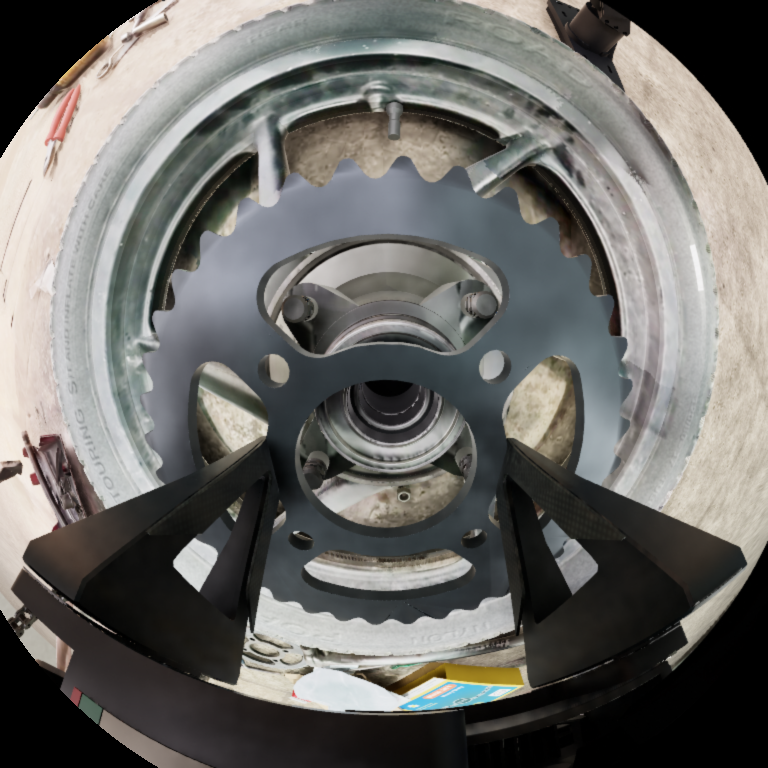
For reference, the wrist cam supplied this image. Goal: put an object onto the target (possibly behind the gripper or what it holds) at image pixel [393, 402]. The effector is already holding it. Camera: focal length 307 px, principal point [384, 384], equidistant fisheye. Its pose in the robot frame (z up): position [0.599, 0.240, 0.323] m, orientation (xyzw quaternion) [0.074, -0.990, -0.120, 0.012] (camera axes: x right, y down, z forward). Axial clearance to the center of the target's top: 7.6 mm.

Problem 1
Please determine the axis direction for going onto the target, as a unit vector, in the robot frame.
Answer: [0.00, 0.00, -1.00]
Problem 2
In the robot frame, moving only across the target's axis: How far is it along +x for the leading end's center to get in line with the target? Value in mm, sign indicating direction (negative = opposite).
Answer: 0.4
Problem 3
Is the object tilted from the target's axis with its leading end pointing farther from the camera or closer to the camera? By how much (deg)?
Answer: 0.6° closer
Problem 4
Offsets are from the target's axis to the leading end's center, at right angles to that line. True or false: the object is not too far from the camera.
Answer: False
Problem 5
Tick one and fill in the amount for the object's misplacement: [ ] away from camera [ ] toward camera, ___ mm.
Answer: Away from camera, 18.2 mm
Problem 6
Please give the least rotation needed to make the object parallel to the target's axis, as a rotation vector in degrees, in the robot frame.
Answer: [1, -1, 0]
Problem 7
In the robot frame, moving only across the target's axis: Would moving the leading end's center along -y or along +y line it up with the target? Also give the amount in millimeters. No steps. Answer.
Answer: 18.5 mm -y
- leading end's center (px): [385, 461]
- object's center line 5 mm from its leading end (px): [385, 468]
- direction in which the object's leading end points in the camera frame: [0.01, -0.25, 0.97]
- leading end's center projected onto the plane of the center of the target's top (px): [385, 451]
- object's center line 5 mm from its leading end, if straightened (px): [386, 468]
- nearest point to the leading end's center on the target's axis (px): [393, 409]
